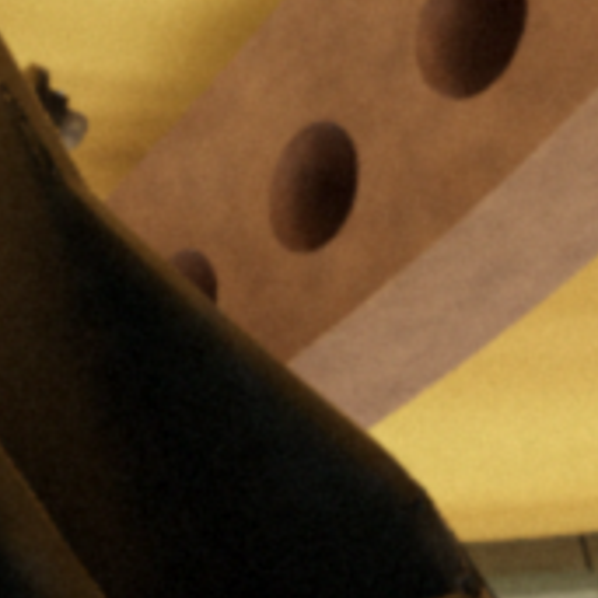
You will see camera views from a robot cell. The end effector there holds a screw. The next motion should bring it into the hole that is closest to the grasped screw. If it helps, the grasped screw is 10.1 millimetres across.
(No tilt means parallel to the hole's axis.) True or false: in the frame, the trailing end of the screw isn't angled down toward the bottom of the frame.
True

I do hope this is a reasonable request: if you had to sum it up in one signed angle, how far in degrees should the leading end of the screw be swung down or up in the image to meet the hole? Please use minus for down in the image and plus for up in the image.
+7°

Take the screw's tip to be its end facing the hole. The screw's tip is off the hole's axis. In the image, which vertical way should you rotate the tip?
Up

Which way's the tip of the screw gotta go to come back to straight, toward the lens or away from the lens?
Away

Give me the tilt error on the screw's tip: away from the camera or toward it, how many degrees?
Toward the camera, 7°

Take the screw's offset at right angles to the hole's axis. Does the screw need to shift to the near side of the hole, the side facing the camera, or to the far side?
near
